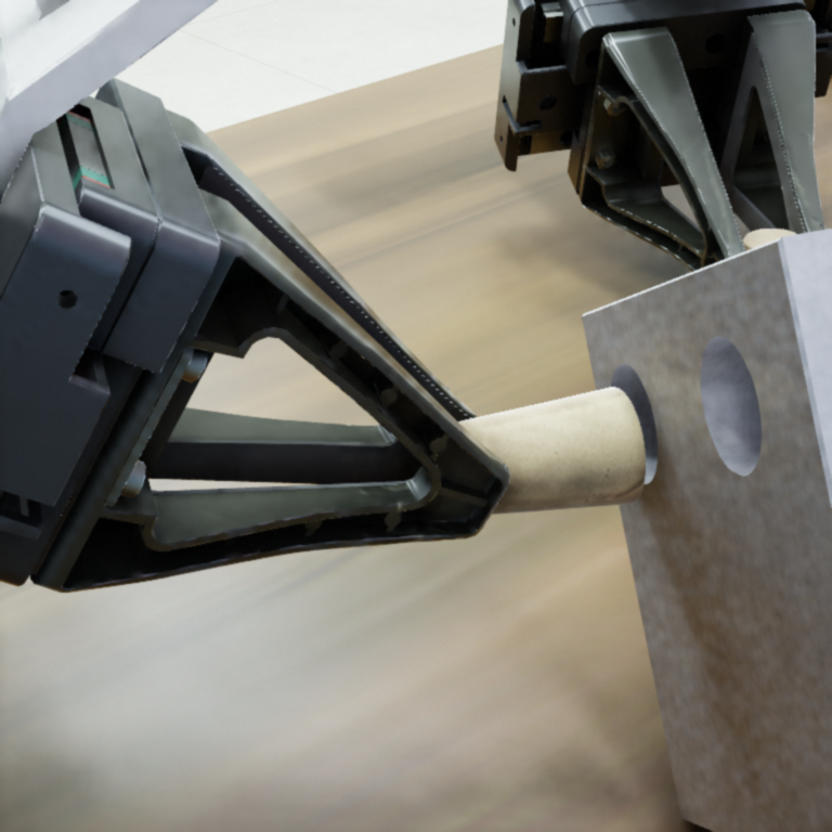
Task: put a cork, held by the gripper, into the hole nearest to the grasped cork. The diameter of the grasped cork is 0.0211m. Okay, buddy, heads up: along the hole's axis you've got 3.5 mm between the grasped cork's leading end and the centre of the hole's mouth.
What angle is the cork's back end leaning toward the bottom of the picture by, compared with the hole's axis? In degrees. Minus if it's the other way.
-3
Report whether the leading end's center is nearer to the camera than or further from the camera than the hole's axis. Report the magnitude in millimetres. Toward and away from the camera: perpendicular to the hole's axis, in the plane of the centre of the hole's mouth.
Nearer, 1.9 mm
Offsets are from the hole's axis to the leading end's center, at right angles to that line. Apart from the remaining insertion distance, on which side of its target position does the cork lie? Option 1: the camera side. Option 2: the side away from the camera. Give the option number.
1
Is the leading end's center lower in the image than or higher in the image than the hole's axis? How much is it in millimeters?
Lower, 3.3 mm
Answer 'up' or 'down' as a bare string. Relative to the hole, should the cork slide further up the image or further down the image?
up
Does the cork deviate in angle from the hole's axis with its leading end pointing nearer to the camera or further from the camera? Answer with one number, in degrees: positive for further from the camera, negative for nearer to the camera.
3
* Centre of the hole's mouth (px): x=633, y=424
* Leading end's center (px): x=622, y=445
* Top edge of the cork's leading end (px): x=612, y=386
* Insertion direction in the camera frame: [0.96, -0.18, 0.23]
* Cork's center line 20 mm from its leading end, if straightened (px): x=516, y=466
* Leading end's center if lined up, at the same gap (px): x=614, y=427
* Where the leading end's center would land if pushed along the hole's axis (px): x=640, y=441
